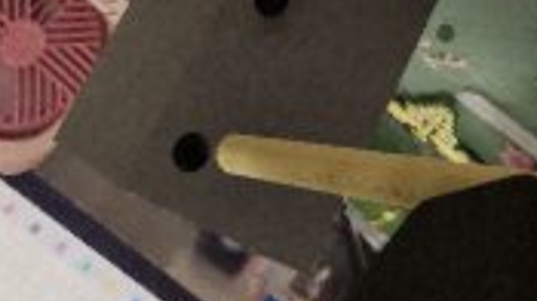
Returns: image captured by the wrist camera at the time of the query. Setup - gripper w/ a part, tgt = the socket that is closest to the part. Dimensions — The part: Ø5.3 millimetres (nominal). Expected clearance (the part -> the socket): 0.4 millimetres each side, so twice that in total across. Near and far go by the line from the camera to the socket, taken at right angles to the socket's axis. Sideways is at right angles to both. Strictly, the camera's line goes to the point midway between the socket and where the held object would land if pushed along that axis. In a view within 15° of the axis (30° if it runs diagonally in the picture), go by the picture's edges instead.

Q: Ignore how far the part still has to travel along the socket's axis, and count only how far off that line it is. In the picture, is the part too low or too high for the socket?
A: It's too high in the picture.

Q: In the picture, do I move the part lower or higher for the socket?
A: Move it lower in the picture.
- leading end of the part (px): (232, 153)
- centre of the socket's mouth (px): (191, 152)
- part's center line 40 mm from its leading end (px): (391, 178)
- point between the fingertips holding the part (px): (502, 208)
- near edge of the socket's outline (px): (175, 144)
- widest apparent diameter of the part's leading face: 38 px
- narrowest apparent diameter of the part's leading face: 33 px
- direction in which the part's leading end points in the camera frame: [-0.52, 0.12, 0.84]
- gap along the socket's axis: 14 mm
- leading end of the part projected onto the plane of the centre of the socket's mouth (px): (195, 135)
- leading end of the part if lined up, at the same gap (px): (227, 171)
